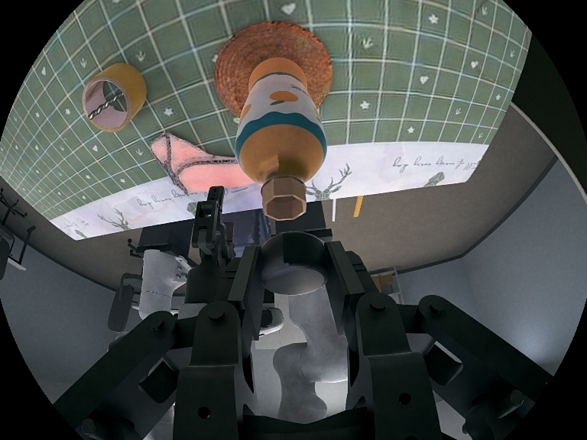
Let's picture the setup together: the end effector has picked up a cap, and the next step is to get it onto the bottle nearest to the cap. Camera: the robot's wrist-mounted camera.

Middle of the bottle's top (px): (284, 208)
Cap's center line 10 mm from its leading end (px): (294, 267)
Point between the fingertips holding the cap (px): (294, 268)
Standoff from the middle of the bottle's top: 24.3 mm
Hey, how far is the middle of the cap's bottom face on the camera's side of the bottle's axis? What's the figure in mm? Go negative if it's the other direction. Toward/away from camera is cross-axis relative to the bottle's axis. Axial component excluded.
0.2
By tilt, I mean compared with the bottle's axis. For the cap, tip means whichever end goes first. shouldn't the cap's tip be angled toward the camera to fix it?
yes
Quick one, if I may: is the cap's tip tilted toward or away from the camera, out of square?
Away
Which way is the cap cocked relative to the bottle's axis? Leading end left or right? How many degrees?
0.5° right
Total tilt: 12.6°
